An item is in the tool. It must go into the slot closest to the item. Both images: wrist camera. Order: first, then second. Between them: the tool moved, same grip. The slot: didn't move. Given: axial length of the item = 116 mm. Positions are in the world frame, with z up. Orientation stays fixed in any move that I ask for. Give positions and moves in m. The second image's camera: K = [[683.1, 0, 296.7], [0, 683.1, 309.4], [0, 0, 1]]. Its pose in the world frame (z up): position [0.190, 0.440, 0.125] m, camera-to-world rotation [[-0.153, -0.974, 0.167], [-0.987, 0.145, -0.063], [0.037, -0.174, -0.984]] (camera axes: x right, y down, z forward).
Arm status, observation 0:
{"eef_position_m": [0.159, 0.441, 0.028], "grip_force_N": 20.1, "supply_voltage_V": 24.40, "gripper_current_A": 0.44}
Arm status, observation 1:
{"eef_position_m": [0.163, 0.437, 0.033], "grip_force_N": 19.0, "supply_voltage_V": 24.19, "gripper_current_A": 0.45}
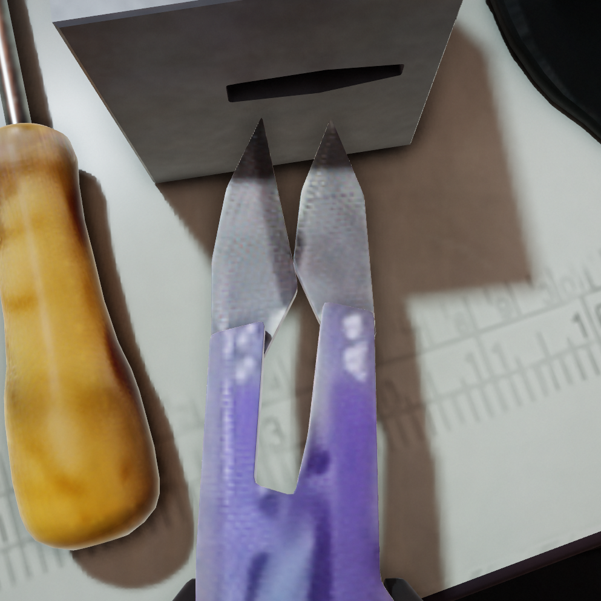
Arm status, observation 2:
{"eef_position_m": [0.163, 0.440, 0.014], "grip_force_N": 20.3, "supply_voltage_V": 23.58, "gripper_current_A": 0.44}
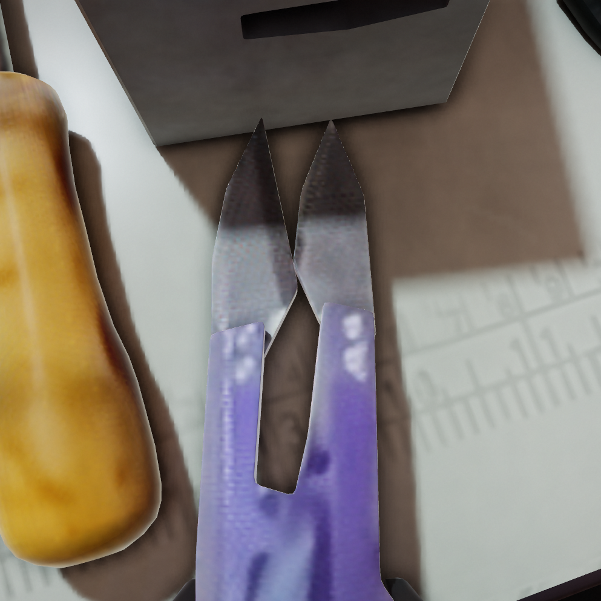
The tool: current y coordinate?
0.440
